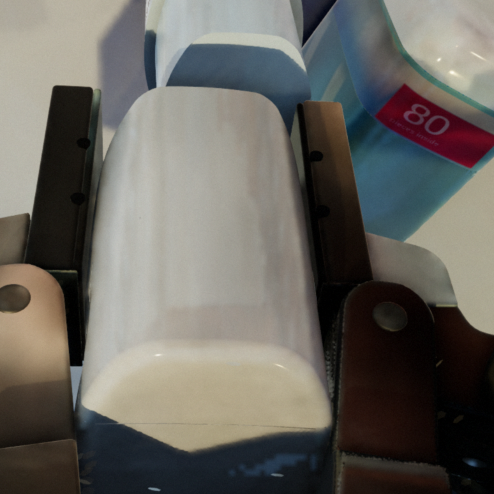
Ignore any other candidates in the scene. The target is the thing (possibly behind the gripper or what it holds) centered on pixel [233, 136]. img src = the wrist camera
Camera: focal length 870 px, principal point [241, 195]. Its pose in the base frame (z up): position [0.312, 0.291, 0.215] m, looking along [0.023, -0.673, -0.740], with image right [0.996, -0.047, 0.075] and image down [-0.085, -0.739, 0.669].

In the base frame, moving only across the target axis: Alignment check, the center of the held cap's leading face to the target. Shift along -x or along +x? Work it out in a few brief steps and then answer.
Move right ≈ 6.7 mm, along [1.00, 0.00, 0.00]
Move farther from the camera ≈ 0.6 mm, along [0.00, -1.00, 0.00]
x: 6.7 × 1.0 + 0.6 × 0.0 = 6.7 mm
Answer: +x
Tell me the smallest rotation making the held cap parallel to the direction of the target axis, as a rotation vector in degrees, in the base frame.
[0, 2, 0]
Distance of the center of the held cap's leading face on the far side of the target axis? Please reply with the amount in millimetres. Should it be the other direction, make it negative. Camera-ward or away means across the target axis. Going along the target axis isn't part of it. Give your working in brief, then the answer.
Leading end at [196, 209], target at [233, 136]
Gap along the axis ≈ 17.9 mm
Pushed straight on, it lands at [192, 136]
Its miss has a component of 3.0 px closer to the camera
Scale that way ≈ 4.7 px/mm
Offset = 3.0 / 4.7 = 0.6 mm
Answer: -0.6
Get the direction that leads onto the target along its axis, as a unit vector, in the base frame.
[0.00, 0.00, -1.00]
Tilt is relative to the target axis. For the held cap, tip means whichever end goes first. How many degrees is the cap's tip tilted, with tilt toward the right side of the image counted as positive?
2°
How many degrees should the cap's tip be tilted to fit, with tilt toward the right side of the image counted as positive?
-2°
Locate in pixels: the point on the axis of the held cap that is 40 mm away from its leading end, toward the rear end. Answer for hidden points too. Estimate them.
[199, 439]
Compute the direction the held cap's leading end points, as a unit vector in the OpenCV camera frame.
[-0.05, -0.67, 0.74]
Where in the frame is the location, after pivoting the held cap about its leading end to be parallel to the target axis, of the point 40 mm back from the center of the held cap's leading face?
[209, 439]
